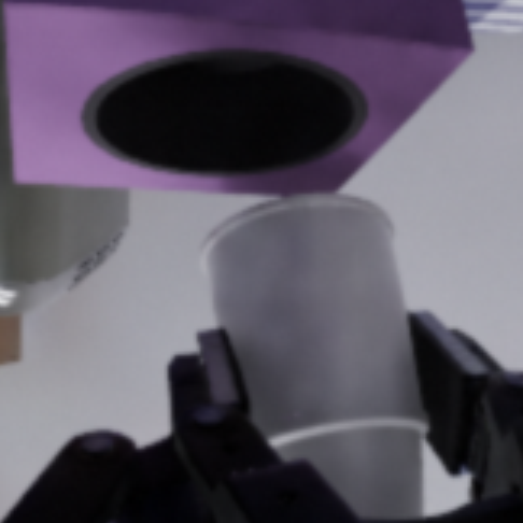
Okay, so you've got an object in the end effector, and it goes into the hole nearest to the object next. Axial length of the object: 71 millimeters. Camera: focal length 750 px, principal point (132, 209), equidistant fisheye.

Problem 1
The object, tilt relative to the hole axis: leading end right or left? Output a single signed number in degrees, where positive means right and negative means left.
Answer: -6
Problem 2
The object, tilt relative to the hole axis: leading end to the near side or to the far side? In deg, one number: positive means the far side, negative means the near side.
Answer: 12
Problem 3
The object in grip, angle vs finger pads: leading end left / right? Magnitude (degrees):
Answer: 1 deg left
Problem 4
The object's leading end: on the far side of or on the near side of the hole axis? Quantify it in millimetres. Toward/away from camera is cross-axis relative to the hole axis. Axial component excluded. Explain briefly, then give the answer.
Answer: Leading end at (297, 245), hole at (225, 123)
Gap along the axis ≈ 16.2 mm
Pushed straight in, it lands at (293, 181)
Its miss has a component of 61.7 px to the far side
Scale that way ≈ 1.84 px/mm
Offset = 61.7 / 1.84 = 33.5 mm
=> 33.5 mm to the far side
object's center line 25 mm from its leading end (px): (315, 344)
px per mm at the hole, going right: 5.0
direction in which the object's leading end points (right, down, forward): [-0.05, -0.83, 0.55]
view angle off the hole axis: 63 deg
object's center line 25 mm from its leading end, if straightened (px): (303, 351)
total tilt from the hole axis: 14 deg
